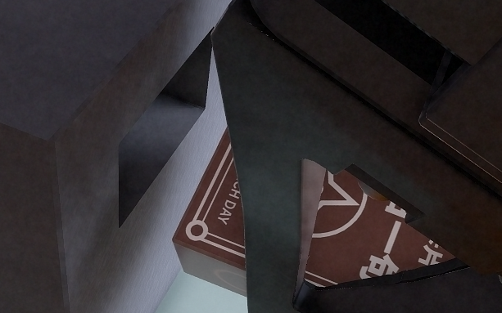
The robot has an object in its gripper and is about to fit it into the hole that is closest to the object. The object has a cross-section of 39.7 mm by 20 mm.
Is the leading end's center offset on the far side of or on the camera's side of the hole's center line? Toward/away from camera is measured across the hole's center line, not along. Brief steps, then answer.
Leading end at [218, 171], hole at [168, 124]
Gap along the axis ≈ 14.5 mm
Pushed straight in, it lands at [152, 146]
Its miss has a component of 7.4 px towards the camera
Scale that way ≈ 1.49 px/mm
Offset = 7.4 / 1.49 = 5.0 mm
Answer: Camera's side
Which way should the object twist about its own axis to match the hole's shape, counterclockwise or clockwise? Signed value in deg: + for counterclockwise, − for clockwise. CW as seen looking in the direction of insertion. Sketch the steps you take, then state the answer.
Across its leading end, its midline runs from [176, 257] to [256, 92]
Matched to the hole, that would run from [175, 237] to [254, 115]
So it's rolled about 22° counterclockwise
Answer: -22
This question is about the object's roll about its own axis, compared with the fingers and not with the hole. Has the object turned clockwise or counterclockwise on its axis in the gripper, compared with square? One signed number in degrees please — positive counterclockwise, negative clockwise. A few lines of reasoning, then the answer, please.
Across its leading end, its midline runs from [176, 257] to [256, 92]
Square in the fingers, that would run from [174, 240] to [254, 113]
So it's rolled about 20° counterclockwise
Answer: 20
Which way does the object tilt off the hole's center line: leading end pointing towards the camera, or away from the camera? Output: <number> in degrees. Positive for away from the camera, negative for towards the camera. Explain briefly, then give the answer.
If it were straight, the object would be seen about 78° from end-on
It's seen about 77° from end-on
Its back end leans 78 - 77 = 1° towards the camera, so its leading end points away from the camera
Answer: 1
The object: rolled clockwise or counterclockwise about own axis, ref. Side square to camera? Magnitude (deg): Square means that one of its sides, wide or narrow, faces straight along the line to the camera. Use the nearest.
22 degrees clockwise
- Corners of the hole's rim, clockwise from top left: [214, 25], [205, 108], [118, 229], [118, 144]
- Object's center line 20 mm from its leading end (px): [309, 207]
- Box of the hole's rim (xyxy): [118, 25, 214, 229]
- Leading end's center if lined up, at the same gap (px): [232, 148]
